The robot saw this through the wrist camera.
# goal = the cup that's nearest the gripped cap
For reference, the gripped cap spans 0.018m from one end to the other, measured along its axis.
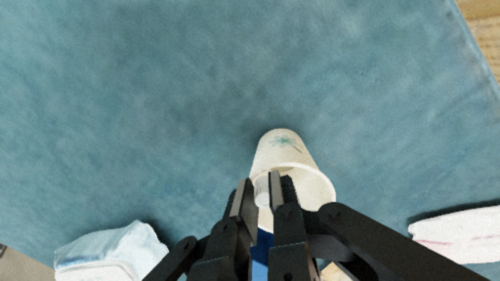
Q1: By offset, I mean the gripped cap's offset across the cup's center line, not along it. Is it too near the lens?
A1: Yes

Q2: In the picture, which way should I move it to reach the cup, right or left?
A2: right

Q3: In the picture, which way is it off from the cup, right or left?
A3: left

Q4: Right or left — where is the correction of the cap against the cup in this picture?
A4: Right
